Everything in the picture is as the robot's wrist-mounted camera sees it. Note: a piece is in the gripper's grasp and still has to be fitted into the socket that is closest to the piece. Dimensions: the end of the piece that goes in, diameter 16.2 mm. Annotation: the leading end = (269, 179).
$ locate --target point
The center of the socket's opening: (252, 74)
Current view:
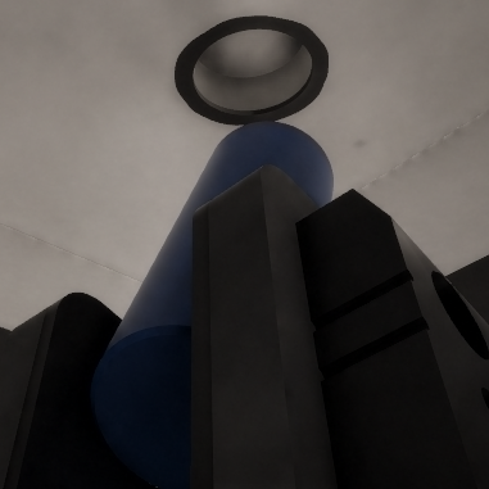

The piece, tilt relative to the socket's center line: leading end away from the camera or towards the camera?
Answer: away

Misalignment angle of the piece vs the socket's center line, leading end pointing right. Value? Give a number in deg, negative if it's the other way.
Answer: +10

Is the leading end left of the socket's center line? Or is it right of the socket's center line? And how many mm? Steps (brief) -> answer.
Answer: Leading end at (269, 179), socket at (252, 74)
Gap along the axis ≈ 19.6 mm
Pushed straight in, it lands at (256, 73)
Its miss has a component of 4.0 px right
Scale that way ≈ 7.05 px/mm
Offset = 4.0 / 7.05 = 0.6 mm
Answer: 0.6 mm right
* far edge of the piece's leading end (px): (269, 236)
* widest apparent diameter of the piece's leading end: 127 px
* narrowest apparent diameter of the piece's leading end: 115 px
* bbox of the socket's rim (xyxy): [193, 28, 312, 115]
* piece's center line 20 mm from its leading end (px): (245, 247)
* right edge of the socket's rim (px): (313, 65)
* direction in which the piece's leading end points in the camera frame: [0.30, -0.37, 0.88]
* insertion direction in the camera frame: [0.02, -0.78, 0.62]
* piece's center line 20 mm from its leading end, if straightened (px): (286, 316)
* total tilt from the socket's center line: 33 degrees
